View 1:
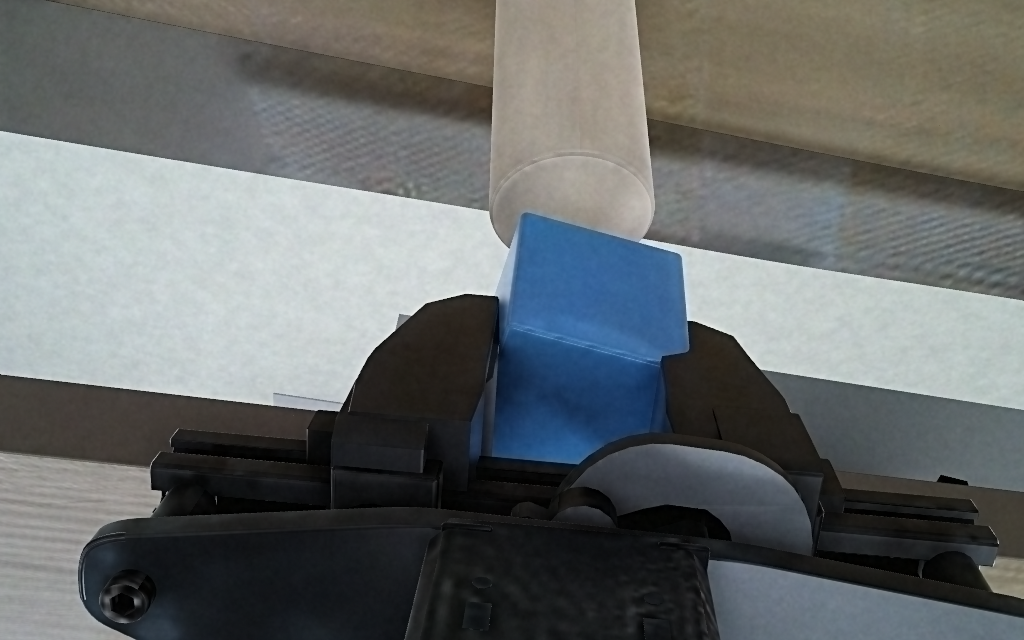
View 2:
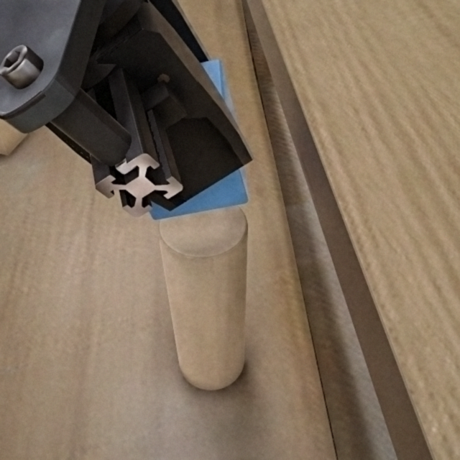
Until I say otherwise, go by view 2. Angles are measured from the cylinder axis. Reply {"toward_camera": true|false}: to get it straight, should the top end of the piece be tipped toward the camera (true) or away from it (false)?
{"toward_camera": false}
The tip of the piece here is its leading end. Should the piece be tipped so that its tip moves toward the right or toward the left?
Its tip should move toward the left.
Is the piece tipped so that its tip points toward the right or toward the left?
Its tip points toward the right.
